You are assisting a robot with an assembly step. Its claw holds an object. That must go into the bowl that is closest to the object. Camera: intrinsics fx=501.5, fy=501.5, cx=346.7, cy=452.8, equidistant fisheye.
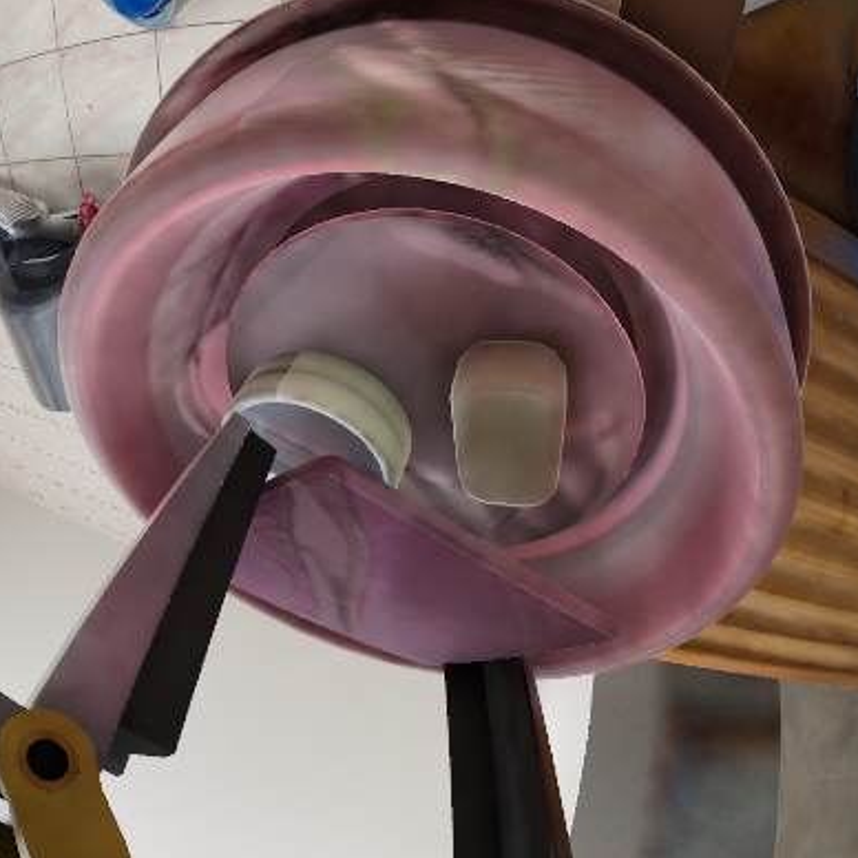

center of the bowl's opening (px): (378, 539)
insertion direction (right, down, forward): [0.31, -0.72, 0.63]
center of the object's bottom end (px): (375, 575)
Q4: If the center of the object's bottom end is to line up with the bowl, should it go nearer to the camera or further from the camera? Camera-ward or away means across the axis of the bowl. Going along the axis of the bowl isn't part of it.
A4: nearer
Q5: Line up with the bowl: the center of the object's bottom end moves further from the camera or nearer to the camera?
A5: nearer
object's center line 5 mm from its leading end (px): (368, 593)
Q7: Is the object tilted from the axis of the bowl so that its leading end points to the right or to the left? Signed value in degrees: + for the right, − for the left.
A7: 0
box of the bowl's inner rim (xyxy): [79, 171, 754, 668]
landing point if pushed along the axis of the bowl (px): (377, 568)
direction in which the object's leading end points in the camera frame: [0.31, -0.72, 0.62]
